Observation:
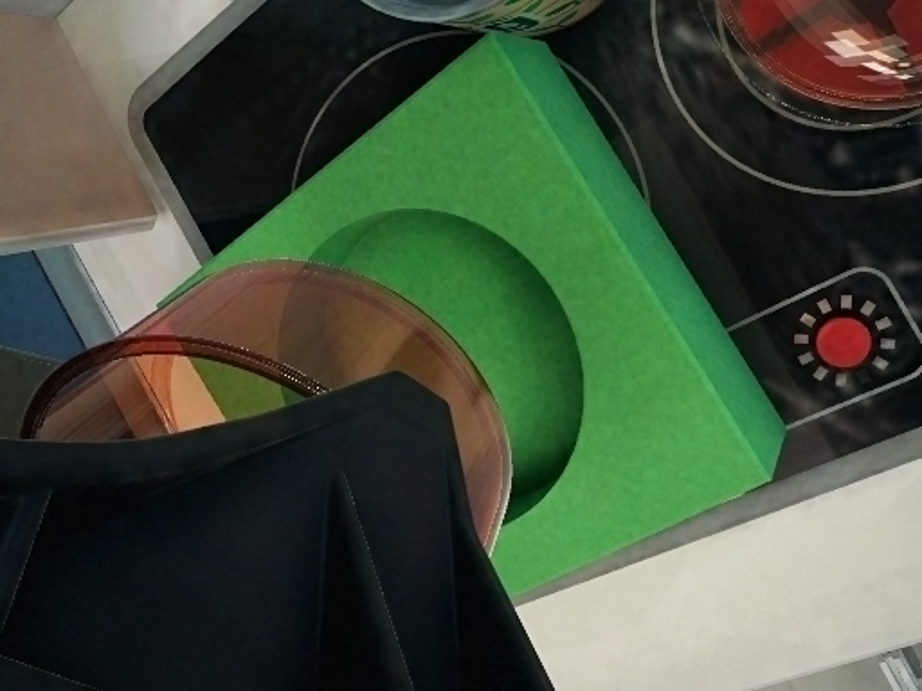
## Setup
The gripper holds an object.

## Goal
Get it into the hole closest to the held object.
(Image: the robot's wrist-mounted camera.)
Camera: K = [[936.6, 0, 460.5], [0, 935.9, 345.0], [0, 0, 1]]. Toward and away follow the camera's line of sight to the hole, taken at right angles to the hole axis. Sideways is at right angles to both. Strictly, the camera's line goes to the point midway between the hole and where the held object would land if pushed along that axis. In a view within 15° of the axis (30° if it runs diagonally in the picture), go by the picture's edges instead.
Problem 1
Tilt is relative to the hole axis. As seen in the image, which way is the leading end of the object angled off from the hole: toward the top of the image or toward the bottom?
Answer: top
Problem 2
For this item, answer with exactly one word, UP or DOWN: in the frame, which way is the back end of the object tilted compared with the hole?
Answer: DOWN
